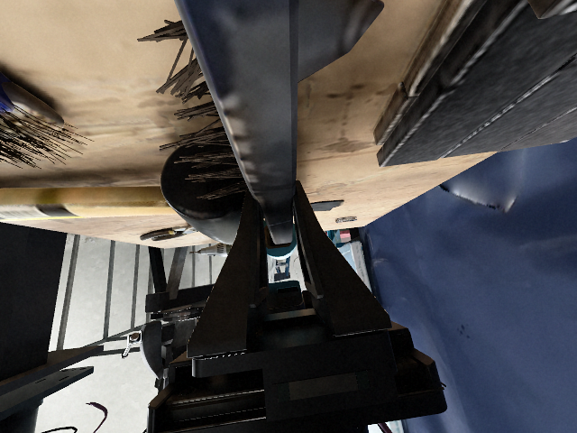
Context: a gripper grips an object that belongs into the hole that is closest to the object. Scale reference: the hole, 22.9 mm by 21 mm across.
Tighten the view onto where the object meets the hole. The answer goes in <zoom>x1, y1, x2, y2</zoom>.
<zoom>240, 200, 340, 300</zoom>
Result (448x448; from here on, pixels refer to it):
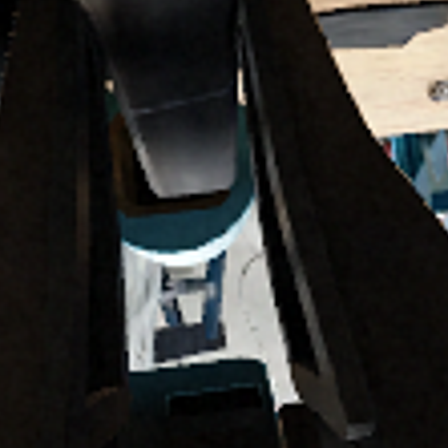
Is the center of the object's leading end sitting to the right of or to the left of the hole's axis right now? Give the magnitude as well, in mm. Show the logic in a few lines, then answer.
Leading end at x=190, y=157, hole at x=168, y=158
Gap along the axis ≈ 5.7 mm
Pushed straight in, it lands at x=191, y=160
Its miss has a component of 23.0 px right
Scale that way ≈ 4.2 px/mm
Offset = 23.0 / 4.2 = 5.5 mm
Answer: 5.5 mm right
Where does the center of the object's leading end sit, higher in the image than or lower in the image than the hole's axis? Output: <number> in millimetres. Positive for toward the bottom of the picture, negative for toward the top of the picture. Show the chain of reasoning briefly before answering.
Leading end at x=190, y=157, hole at x=168, y=158
Gap along the axis ≈ 5.7 mm
Pushed straight in, it lands at x=191, y=160
Its miss has a component of 2.1 px toward the bottom of the picture
Scale that way ≈ 4.17 px/mm
Offset = 2.1 / 4.17 = 0.5 mm
Answer: +0.5
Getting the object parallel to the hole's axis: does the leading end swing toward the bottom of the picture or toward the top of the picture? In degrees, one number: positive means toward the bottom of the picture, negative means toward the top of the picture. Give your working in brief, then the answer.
Leading end at x=190, y=157
50 mm back along its center line: x=177, y=84
If it were straight, that would be at x=181, y=112
The difference has a component of 28.5 px toward the top of the picture
At about 5.43 px/mm, that's 28.5 / 5.43 = 5.2 mm
Its tail end leans asin(5.2 / 50) = 6° that way, so its leading end points toward the bottom of the picture
Answer: -6
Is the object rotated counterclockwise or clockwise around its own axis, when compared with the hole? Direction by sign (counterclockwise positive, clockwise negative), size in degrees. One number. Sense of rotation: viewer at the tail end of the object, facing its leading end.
+1
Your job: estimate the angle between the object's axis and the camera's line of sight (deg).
15
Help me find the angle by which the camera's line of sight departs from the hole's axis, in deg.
10
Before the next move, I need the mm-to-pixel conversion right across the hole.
4.2
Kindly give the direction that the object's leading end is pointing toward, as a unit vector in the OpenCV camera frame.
[0.02, 0.35, 0.94]
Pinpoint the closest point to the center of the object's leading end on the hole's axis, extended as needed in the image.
x=166, y=154
